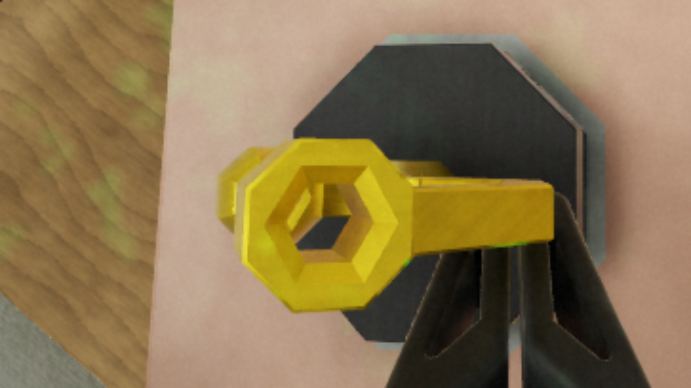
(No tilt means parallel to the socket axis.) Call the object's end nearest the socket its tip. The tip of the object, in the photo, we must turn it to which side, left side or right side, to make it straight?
left
